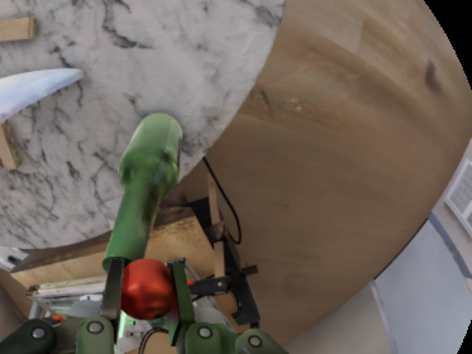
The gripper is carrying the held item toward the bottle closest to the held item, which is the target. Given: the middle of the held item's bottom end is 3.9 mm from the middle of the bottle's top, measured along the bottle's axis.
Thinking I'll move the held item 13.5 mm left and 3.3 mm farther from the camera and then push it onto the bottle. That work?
No. Tilt the held item's tail end 7 deg left and 16 deg farther from the camera, pivoting on its leading end. Then make that move, and guide it straight on.
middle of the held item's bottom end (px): [146, 277]
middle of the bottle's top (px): [121, 268]
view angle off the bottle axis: 57 deg
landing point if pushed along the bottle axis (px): [147, 271]
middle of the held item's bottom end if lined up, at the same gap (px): [119, 275]
